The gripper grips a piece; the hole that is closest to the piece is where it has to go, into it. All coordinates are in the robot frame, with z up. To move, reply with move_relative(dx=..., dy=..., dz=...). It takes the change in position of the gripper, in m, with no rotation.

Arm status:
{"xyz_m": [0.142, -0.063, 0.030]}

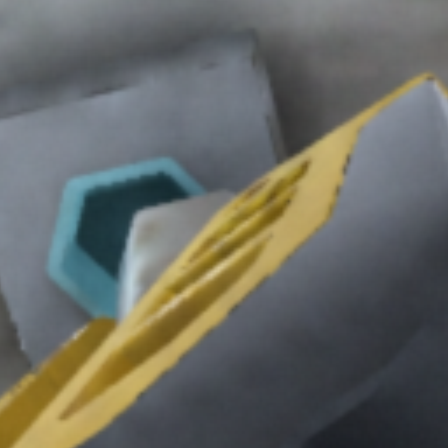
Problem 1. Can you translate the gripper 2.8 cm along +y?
move_relative(dx=0.000, dy=0.028, dz=0.000)
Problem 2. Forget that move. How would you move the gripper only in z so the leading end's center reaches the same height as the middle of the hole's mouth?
move_relative(dx=0.000, dy=0.000, dz=-0.005)
